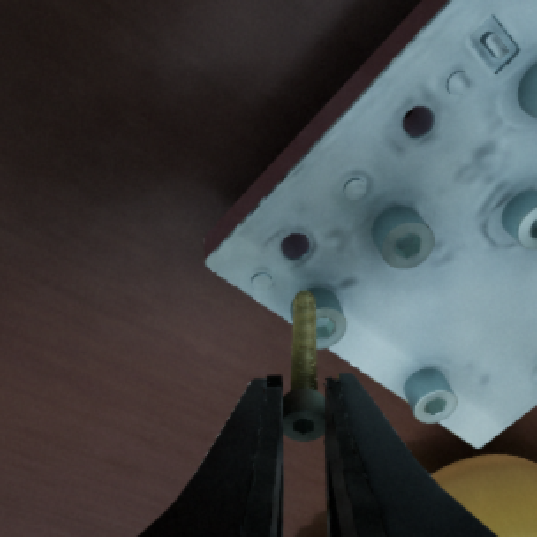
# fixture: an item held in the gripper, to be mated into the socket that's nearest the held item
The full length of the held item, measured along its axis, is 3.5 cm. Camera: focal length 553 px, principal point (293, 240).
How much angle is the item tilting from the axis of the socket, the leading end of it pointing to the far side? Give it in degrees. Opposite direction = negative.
-1
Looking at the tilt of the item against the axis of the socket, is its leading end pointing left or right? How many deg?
Right, 11°
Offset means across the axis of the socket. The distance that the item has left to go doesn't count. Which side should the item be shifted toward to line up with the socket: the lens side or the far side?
the lens side
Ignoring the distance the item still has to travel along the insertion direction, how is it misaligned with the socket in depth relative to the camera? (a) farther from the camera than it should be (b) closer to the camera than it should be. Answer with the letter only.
a
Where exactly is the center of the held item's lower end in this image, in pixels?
(305, 296)
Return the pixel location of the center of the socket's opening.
(295, 246)
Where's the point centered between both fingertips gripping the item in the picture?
(304, 404)
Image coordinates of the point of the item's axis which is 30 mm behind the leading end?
(304, 403)
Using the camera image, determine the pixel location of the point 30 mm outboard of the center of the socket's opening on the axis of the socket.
(320, 325)
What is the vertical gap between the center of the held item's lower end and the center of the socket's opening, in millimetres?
10.4 mm
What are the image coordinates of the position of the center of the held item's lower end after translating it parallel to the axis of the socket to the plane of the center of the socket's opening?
(297, 271)
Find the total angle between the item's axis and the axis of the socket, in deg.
11°
